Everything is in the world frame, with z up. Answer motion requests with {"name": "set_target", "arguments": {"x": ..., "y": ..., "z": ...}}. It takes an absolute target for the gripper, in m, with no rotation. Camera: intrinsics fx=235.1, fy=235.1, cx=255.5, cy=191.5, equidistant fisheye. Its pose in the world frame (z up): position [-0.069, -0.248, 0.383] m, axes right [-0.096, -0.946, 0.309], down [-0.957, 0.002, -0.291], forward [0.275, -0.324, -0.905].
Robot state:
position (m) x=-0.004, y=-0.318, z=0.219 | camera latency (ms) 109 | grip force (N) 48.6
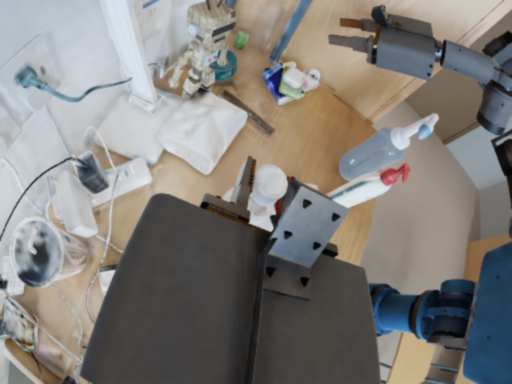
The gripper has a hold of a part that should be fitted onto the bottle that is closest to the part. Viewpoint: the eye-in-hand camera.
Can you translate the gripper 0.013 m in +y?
{"name": "set_target", "arguments": {"x": -0.004, "y": -0.305, "z": 0.219}}
